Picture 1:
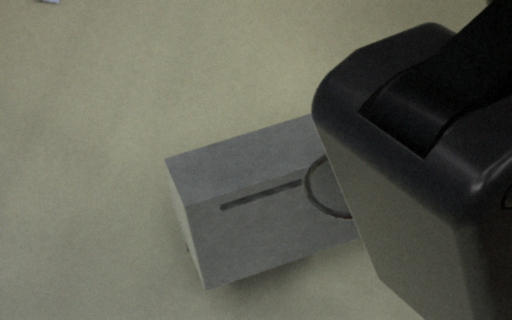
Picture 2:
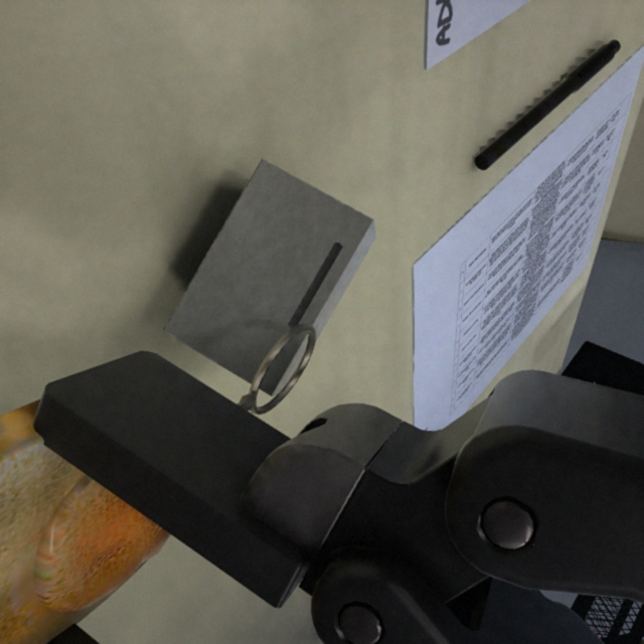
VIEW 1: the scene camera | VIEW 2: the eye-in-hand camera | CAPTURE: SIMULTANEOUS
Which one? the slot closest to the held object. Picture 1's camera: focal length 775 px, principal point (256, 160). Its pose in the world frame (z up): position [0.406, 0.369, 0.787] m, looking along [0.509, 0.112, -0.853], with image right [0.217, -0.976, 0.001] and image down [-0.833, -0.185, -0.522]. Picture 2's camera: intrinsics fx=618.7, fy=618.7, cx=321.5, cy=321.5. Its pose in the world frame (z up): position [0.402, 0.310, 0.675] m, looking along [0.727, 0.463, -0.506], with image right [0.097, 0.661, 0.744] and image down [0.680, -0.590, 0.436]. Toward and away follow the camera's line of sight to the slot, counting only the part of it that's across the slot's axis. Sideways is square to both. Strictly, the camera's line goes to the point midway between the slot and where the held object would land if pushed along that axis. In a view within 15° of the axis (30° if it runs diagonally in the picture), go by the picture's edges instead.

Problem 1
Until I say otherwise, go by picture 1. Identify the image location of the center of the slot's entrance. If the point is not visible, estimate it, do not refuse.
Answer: (262, 194)
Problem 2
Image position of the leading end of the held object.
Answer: (316, 160)
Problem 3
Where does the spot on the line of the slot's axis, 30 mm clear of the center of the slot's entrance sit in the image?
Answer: (298, 258)
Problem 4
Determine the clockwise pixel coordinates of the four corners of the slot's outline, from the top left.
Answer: (219, 205), (303, 178), (303, 184), (220, 211)
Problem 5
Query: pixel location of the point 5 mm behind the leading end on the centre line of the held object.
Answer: (328, 169)
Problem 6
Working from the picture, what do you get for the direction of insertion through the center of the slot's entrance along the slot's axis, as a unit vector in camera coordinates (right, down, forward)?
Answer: [-0.32, -0.53, 0.79]
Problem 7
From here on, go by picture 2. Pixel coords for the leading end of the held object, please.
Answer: (308, 356)
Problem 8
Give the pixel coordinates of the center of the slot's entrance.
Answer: (315, 285)
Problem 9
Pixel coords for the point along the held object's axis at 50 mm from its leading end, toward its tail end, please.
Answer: (186, 417)
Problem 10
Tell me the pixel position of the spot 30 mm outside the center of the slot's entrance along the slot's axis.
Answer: (299, 269)
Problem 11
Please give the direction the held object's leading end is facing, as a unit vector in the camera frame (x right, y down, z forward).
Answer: [0.45, -0.19, 0.87]
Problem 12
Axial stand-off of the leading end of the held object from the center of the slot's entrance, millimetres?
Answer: 2.7 mm
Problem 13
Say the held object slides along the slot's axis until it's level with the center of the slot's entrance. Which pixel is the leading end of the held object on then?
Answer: (309, 356)
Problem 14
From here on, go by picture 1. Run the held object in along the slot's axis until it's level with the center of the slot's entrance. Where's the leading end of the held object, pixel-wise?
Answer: (313, 155)
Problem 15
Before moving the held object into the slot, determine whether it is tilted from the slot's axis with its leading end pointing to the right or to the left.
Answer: Left
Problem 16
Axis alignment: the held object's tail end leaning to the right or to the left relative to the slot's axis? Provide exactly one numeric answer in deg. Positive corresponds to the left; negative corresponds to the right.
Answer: -17.6
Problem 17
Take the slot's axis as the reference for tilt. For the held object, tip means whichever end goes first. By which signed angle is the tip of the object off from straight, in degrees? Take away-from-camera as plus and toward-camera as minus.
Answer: -18.3°
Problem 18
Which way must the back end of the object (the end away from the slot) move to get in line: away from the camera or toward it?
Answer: Toward it
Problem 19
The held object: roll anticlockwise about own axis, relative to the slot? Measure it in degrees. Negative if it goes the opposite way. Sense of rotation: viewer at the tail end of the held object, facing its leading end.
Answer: 0.8
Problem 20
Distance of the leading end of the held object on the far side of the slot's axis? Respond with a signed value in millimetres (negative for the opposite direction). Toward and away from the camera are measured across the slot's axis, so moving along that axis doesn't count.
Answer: -2.2
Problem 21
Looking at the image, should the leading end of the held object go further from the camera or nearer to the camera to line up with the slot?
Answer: Further
